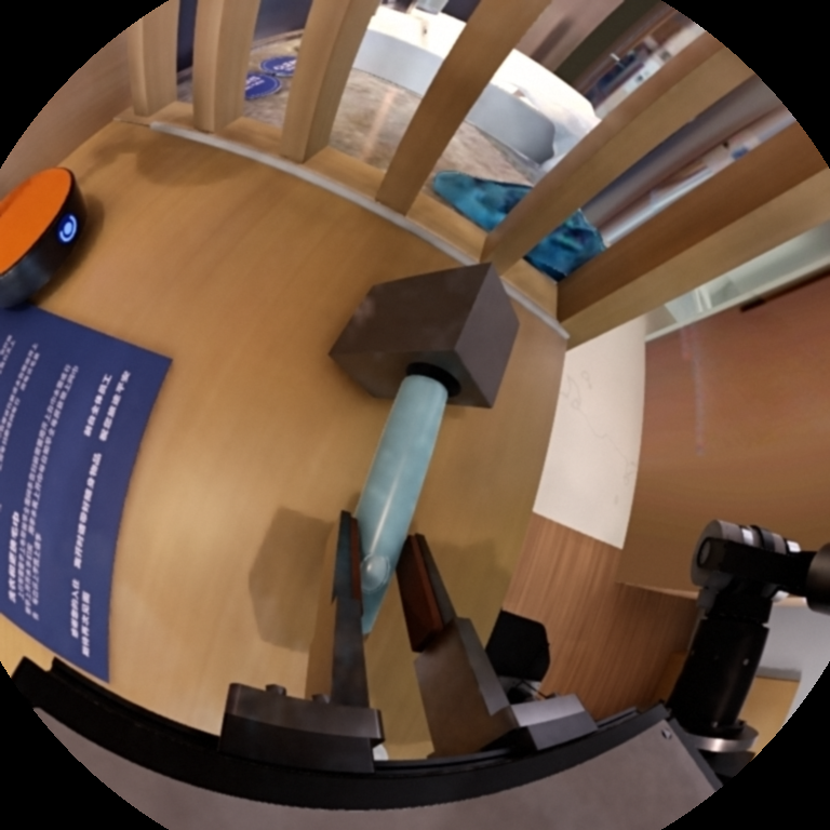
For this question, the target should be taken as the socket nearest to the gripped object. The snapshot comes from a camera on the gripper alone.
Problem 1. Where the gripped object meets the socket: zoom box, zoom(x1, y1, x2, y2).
zoom(270, 270, 540, 540)
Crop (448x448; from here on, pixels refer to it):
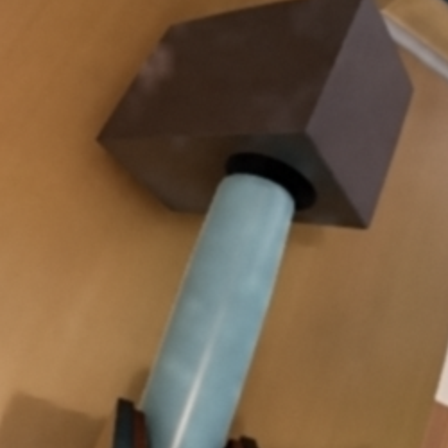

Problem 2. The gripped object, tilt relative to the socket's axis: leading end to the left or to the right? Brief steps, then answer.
Leading end at (259, 187)
50 mm back along its center line: (197, 377)
If it were straight, that would be at (176, 368)
The difference has a component of 23.3 px to the right
At about 4.3 px/mm, that's 23.3 / 4.3 = 5.4 mm
Its tail end leans asin(5.4 / 50) = 6° that way, so its leading end points to the left
=> Left

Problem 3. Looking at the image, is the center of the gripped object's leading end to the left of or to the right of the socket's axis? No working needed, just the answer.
Left

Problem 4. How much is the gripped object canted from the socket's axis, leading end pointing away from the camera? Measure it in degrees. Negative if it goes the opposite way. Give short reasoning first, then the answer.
If it were straight, the gripped object would be seen about 64° from end-on
It's seen about 71° from end-on
Its tail end leans 71 - 64 = 7° further from the camera, so its leading end points nearer to the camera
=> -7

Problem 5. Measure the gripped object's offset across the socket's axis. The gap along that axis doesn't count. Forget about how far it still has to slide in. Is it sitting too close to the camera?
Yes

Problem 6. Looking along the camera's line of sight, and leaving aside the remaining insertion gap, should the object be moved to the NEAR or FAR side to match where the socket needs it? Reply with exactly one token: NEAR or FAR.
FAR
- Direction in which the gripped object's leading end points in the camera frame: [0.30, -0.92, 0.24]
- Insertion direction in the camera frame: [0.39, -0.85, 0.35]
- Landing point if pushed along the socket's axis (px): (266, 171)
